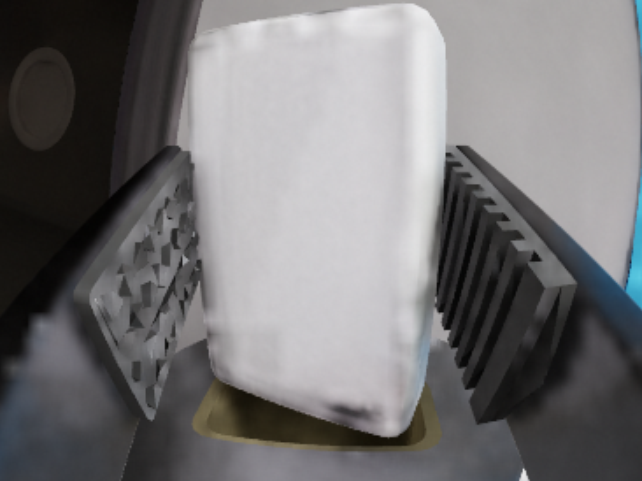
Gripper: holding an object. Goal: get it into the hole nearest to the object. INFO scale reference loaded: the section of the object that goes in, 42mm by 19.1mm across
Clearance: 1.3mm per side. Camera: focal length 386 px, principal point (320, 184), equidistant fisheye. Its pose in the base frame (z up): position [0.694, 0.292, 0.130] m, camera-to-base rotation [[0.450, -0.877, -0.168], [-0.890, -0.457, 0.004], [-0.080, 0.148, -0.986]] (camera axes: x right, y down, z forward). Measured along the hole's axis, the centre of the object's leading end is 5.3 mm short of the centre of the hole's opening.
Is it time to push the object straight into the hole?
No. Twist the object 19.9° anticlockwise, as seen from its back end. Then slide it straight in.
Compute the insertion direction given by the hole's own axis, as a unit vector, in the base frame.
[-0.88, -0.47, 0.00]
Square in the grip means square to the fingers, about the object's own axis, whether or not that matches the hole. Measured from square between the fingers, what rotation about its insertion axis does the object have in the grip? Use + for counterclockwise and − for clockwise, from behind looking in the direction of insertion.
-26.9°
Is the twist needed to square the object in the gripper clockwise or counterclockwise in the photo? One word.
counterclockwise
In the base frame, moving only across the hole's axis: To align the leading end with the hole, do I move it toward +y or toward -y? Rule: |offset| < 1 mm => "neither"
neither
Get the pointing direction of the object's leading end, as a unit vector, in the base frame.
[-0.89, -0.45, -0.01]
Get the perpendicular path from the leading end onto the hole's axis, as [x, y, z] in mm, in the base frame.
[0.0, 0.0, -0.6]
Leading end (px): (315, 392)
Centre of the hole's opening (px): (316, 409)
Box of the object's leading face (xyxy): [213, 348, 421, 445]
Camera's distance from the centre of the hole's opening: 8.6 cm
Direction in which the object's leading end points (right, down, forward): [0.00, 0.99, 0.15]
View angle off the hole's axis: 48.2°
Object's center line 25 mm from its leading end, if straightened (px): (312, 282)
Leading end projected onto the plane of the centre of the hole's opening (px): (316, 411)
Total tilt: 1.0°
